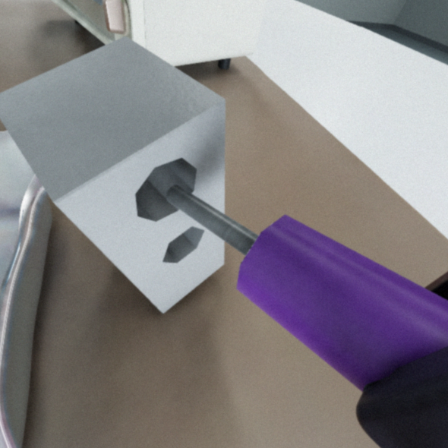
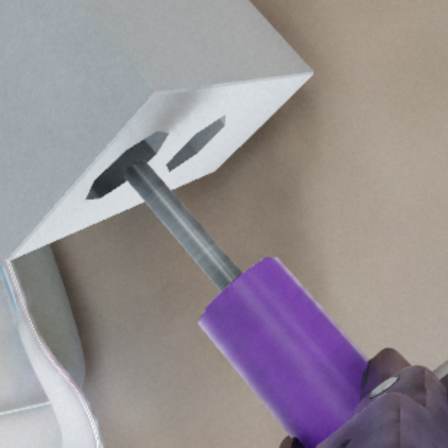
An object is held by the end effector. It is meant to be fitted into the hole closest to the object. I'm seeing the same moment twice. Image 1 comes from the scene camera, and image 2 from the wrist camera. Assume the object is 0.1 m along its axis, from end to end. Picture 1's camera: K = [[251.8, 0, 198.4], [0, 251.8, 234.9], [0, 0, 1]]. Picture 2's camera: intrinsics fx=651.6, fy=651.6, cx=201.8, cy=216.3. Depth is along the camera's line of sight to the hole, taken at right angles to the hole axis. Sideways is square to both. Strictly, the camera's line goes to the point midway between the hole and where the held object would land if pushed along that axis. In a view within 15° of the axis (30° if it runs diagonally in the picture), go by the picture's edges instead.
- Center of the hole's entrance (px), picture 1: (167,192)
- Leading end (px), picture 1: (172,192)
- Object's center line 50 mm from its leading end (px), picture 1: (319,290)
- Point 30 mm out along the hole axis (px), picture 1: (232,257)
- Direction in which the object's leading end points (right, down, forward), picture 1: [-0.67, -0.50, 0.55]
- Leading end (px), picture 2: (133,167)
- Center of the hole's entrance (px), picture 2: (127,166)
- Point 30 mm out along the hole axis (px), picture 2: (215,268)
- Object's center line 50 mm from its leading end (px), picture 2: (282,341)
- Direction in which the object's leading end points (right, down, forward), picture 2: [-0.63, -0.72, 0.29]
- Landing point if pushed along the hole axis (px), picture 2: (130,163)
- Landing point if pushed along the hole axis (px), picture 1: (170,190)

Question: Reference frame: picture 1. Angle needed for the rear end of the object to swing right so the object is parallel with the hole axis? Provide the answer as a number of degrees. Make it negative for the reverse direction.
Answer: -8

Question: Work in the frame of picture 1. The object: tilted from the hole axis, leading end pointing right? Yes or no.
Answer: No

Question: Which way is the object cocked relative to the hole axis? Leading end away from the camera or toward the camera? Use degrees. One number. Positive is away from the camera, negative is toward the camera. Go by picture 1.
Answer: 8
